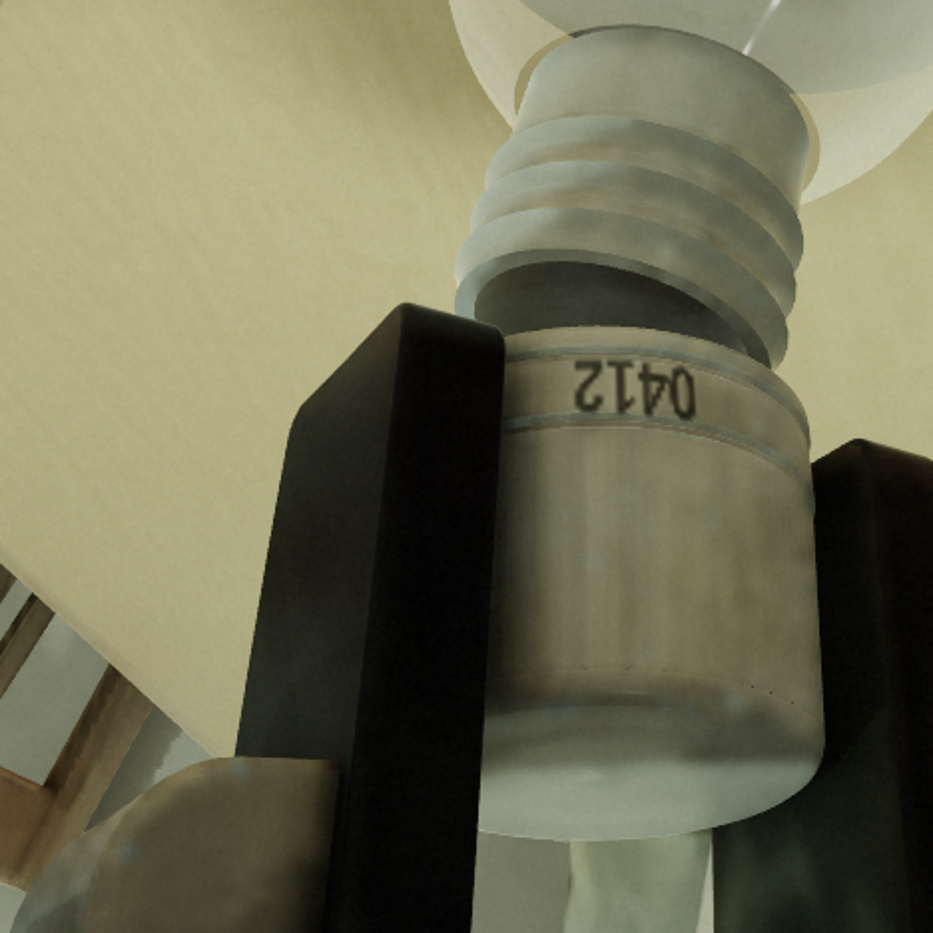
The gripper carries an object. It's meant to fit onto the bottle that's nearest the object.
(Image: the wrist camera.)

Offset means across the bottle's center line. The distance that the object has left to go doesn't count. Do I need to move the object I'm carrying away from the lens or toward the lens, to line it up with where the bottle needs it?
I need to move it toward the lens.
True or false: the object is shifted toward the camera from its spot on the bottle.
False
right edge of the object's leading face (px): [803, 447]
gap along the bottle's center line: 6.1 mm
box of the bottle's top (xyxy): [454, 248, 771, 427]
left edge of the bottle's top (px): [452, 300]
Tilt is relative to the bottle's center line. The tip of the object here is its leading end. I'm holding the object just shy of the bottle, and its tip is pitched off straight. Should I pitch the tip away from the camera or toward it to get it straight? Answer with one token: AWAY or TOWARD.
TOWARD
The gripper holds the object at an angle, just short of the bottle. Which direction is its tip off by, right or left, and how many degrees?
Left, 14 degrees
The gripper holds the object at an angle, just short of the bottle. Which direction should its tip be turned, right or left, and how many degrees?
Right, 14 degrees
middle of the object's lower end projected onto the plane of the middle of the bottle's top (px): [611, 365]
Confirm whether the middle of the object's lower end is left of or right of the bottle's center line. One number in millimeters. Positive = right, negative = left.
0.6
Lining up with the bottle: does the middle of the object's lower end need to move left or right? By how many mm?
left, 0.6 mm
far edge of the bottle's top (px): [591, 417]
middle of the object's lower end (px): [593, 437]
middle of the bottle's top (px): [610, 343]
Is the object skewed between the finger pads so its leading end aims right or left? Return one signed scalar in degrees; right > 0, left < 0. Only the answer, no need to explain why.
0
